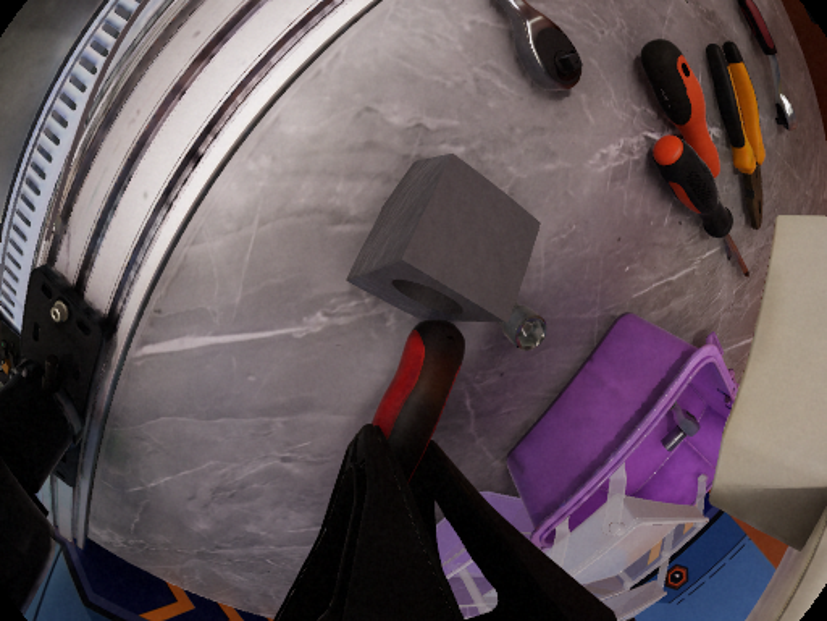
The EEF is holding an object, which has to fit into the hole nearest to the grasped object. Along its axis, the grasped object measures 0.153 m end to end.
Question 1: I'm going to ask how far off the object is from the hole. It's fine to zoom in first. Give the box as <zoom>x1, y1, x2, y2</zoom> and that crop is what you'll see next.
<zoom>340, 240, 590, 490</zoom>
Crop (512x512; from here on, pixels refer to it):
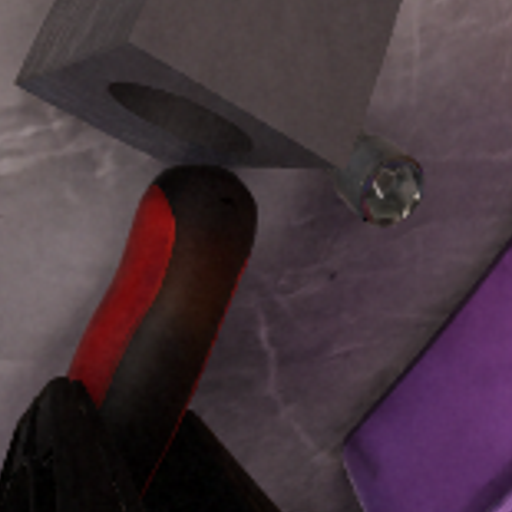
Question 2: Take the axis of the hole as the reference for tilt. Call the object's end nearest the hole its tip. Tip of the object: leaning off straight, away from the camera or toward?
Away
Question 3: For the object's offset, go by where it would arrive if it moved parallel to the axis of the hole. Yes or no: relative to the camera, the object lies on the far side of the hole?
Yes
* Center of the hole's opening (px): (180, 119)
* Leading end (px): (217, 171)
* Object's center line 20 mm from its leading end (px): (171, 283)
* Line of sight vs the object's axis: 76°
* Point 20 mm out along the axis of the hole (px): (129, 236)
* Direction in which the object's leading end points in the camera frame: [0.38, -0.89, 0.25]
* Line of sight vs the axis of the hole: 76°
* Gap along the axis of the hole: 4.0 mm
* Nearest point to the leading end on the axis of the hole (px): (170, 142)
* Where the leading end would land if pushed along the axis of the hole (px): (226, 150)
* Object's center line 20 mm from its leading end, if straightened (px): (170, 283)
